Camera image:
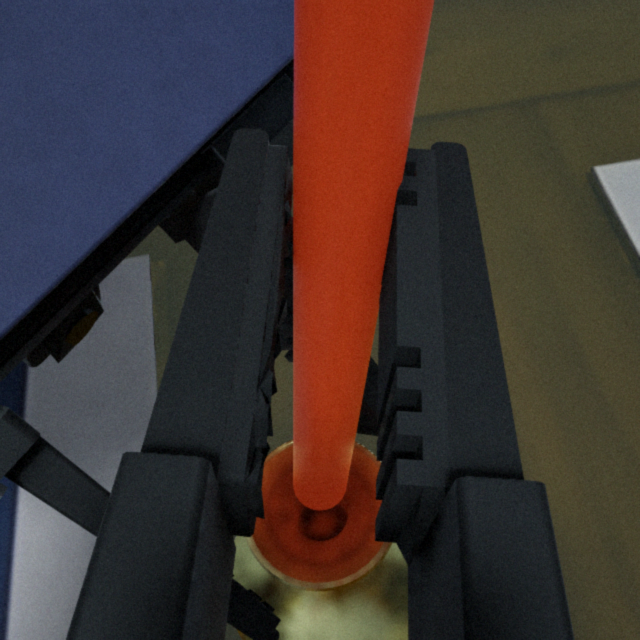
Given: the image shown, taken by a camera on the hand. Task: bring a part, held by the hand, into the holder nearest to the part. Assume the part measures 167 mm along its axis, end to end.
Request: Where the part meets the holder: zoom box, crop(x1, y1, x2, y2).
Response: crop(180, 350, 470, 640)
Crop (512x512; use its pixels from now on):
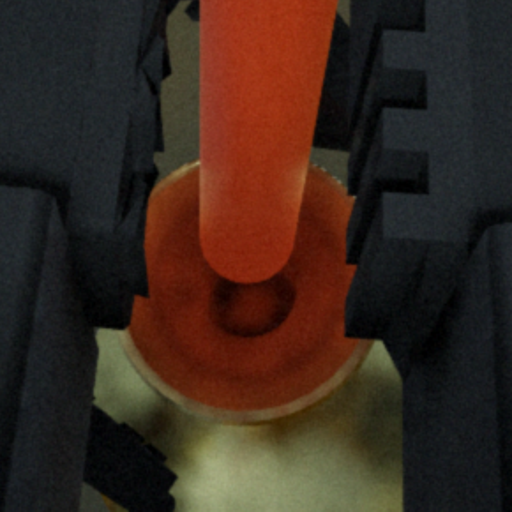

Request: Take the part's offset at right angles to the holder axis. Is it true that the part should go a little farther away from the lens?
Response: No

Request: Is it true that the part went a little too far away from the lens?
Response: Yes

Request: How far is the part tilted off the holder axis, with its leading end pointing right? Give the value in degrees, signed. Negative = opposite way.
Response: -6

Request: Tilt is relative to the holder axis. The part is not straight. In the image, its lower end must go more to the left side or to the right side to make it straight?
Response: right

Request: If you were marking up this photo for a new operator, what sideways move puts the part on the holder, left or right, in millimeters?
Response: Left, 1.0 mm

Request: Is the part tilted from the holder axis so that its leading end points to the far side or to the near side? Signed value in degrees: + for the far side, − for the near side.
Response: 0
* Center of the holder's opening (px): (246, 276)
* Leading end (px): (246, 239)
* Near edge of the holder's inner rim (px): (273, 402)
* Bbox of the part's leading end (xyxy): [199, 194, 293, 285]
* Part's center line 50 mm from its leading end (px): (264, 45)
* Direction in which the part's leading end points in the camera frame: [-0.03, 0.55, 0.83]

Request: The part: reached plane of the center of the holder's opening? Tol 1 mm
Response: No
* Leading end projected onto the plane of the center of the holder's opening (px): (249, 251)
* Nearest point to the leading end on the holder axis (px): (243, 265)
